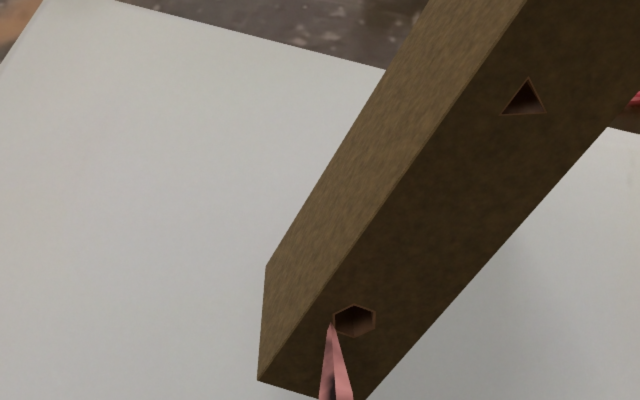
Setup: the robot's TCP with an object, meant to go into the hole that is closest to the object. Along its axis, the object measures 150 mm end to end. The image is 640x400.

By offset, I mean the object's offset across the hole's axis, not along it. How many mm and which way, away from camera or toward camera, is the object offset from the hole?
2.3 mm toward the camera.

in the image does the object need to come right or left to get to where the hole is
right

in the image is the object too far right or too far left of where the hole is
too far left

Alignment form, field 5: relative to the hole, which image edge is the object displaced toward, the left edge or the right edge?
Left edge
